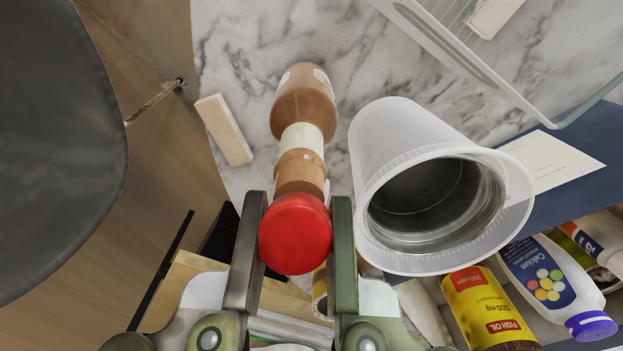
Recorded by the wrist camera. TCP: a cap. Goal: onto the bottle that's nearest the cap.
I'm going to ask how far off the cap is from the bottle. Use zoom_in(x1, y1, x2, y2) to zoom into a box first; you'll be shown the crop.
zoom_in(210, 130, 360, 280)
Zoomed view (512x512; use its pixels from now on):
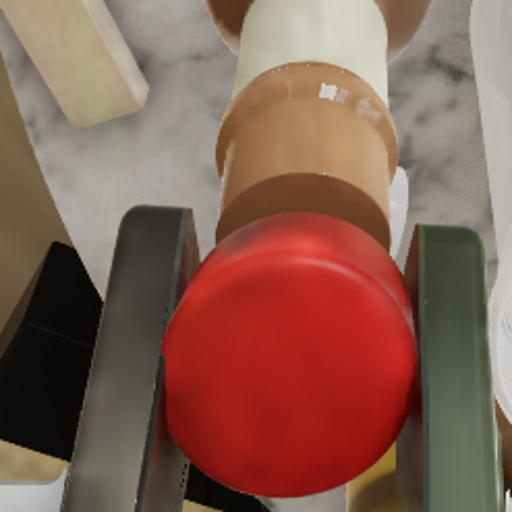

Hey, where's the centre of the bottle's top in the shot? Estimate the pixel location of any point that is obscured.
(303, 244)

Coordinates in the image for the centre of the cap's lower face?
(296, 326)

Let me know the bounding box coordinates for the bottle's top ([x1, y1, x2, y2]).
[215, 172, 392, 309]

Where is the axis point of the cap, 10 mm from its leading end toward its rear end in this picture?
(294, 374)

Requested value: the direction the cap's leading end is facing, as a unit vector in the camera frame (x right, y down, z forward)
[-0.03, -0.26, 0.97]

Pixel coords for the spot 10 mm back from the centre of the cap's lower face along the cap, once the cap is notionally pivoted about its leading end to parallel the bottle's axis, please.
(294, 403)

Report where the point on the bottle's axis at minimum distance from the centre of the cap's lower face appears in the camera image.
(301, 364)

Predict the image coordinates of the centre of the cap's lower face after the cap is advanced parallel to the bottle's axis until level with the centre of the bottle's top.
(299, 209)

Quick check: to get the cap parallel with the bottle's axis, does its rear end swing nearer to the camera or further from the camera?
further

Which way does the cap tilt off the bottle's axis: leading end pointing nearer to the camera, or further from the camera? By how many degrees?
further, 20°

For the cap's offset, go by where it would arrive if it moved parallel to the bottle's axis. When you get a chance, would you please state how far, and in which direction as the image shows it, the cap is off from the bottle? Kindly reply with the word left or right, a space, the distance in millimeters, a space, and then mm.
left 0.6 mm

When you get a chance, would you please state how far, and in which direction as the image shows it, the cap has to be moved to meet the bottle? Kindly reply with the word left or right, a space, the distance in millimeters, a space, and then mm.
right 0.6 mm

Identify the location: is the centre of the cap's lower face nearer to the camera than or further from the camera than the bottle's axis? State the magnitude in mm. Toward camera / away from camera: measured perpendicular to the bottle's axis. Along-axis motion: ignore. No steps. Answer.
nearer, 5.7 mm

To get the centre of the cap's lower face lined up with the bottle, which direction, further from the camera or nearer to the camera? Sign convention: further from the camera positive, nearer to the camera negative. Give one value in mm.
+5.7
